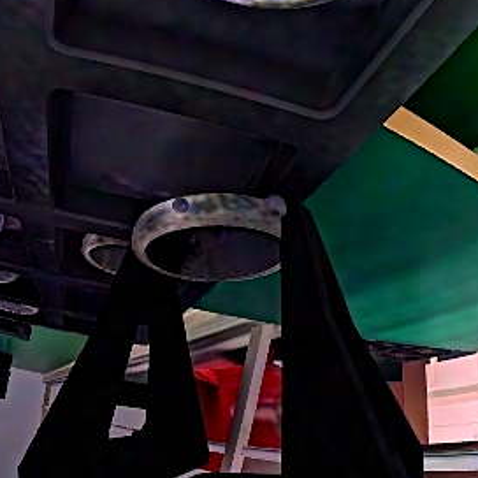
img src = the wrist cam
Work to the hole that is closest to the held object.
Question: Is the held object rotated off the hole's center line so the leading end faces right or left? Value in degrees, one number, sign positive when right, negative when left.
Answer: -4.6
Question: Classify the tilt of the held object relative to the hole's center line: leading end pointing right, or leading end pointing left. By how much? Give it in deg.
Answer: Left, 4.6 degrees
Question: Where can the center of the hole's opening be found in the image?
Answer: [154, 186]
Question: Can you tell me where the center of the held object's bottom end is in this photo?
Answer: [216, 229]
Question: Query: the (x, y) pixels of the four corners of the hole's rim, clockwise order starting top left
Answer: [47, 86], [305, 149], [220, 247], [52, 212]
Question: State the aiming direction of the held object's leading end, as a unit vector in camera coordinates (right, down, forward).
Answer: [0.00, -0.89, 0.46]
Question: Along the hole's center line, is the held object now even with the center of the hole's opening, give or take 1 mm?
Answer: No
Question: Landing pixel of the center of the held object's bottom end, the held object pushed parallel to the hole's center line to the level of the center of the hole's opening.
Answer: [219, 194]
